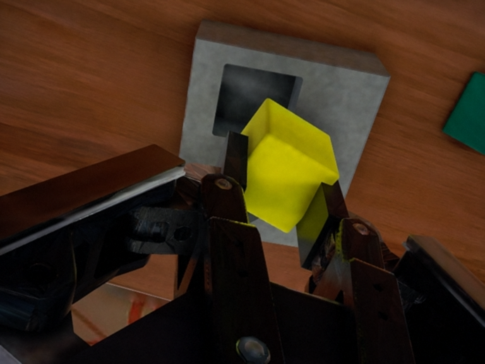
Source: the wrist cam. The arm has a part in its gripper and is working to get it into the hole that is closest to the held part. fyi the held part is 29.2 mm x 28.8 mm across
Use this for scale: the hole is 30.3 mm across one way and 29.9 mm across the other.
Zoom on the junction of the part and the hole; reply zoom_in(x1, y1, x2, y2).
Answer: zoom_in(160, 30, 370, 240)
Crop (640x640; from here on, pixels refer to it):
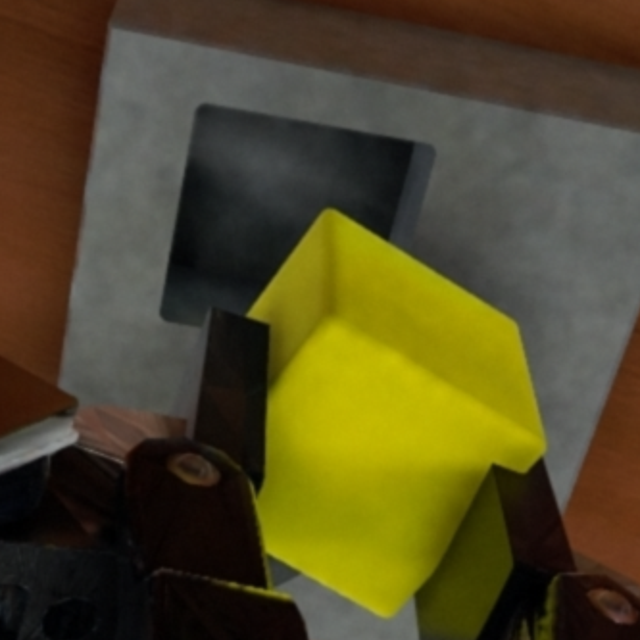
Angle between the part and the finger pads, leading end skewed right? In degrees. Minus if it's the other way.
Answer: -1
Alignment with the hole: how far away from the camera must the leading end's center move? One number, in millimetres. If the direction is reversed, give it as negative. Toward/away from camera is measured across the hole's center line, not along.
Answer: -12.0
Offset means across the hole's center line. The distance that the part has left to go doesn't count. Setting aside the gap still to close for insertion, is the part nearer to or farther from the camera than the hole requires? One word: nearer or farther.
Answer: farther
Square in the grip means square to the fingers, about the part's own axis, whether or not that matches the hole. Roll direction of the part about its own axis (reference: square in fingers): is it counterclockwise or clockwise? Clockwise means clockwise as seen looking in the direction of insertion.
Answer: Clockwise
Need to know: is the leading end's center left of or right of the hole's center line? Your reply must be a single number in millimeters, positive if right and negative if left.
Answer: 7.3
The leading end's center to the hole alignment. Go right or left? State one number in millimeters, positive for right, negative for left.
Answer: -7.3
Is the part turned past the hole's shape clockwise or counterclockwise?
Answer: clockwise
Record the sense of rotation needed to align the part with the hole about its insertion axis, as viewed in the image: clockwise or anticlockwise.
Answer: anticlockwise
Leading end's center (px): (356, 349)
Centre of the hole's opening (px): (293, 236)
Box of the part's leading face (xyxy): [198, 199, 520, 484]
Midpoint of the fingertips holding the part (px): (338, 429)
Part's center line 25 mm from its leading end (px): (361, 455)
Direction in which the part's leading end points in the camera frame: [0.04, -0.53, 0.84]
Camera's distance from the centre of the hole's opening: 18.5 cm
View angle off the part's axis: 28°
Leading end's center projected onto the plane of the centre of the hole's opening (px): (354, 318)
